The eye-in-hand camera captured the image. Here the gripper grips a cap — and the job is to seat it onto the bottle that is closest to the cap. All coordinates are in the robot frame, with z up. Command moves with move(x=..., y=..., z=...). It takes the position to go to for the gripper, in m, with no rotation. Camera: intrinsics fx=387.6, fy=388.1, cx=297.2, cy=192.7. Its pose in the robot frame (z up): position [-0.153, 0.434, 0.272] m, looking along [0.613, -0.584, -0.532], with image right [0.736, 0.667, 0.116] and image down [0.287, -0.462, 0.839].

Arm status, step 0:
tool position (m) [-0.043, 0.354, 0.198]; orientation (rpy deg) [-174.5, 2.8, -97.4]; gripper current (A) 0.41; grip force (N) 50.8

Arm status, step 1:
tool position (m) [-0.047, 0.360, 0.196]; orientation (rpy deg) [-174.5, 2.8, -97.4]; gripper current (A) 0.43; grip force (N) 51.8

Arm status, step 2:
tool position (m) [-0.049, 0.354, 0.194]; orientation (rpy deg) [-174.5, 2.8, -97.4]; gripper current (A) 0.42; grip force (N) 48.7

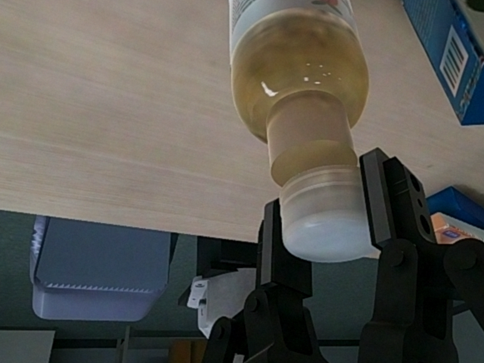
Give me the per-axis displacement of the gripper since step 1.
[-0.002, -0.006, -0.002]
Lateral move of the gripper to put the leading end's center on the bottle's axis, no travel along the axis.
move(x=-0.055, y=0.353, z=0.194)
